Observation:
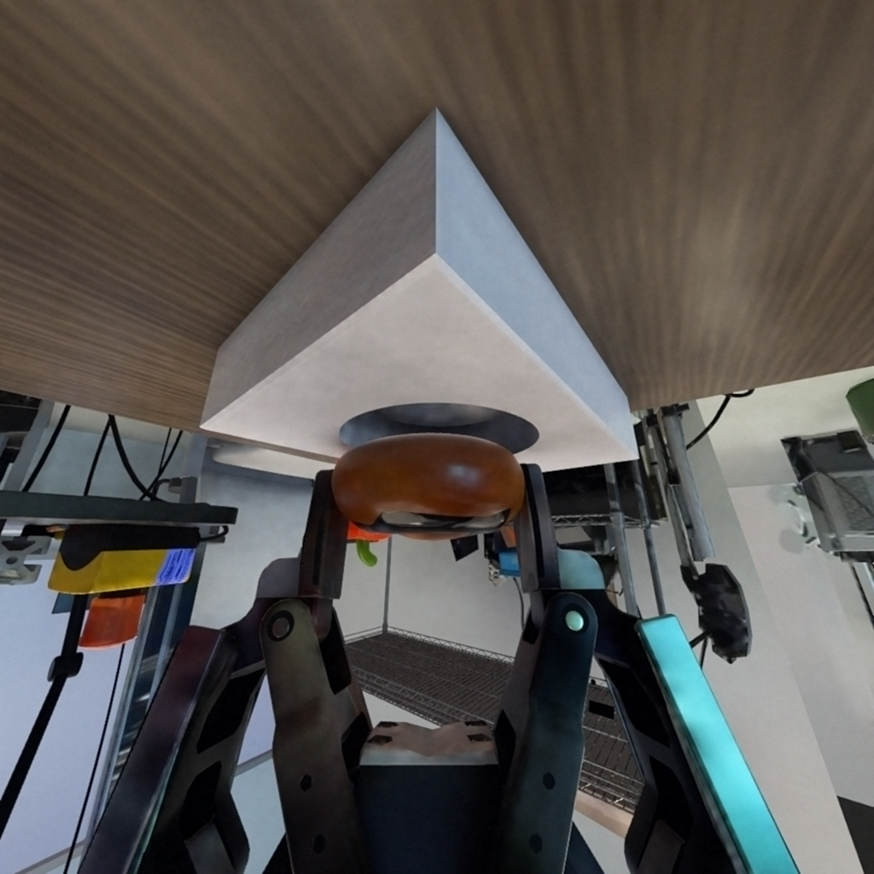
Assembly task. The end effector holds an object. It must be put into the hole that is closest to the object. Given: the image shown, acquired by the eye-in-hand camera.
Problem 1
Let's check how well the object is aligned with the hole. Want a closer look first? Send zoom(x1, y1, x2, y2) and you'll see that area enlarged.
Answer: zoom(210, 250, 600, 640)
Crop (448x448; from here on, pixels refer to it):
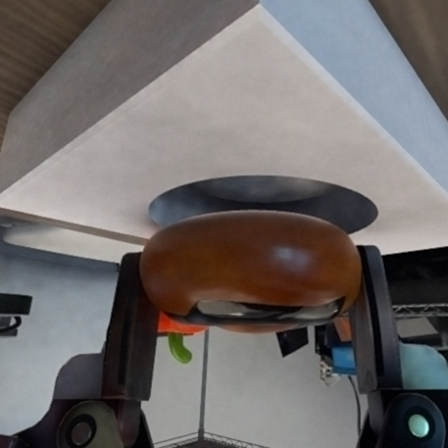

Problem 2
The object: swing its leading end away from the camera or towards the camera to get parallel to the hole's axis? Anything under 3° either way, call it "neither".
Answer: neither

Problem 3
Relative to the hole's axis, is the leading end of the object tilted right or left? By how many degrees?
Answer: 2° left

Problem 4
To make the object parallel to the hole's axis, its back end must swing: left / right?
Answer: left

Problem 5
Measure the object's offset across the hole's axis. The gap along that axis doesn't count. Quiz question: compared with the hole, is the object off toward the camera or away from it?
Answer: Away from it

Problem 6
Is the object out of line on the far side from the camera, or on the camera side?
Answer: On the far side from the camera, 6 mm.

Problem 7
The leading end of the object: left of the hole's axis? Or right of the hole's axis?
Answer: left

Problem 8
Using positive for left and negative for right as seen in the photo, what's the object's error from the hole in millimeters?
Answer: +4 mm
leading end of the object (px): (250, 233)
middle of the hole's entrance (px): (262, 221)
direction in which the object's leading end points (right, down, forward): [-0.03, -0.96, 0.29]
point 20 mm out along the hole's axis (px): (263, 289)
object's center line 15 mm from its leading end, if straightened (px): (249, 282)
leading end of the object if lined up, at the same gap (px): (262, 228)
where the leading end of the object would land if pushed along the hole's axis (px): (250, 226)
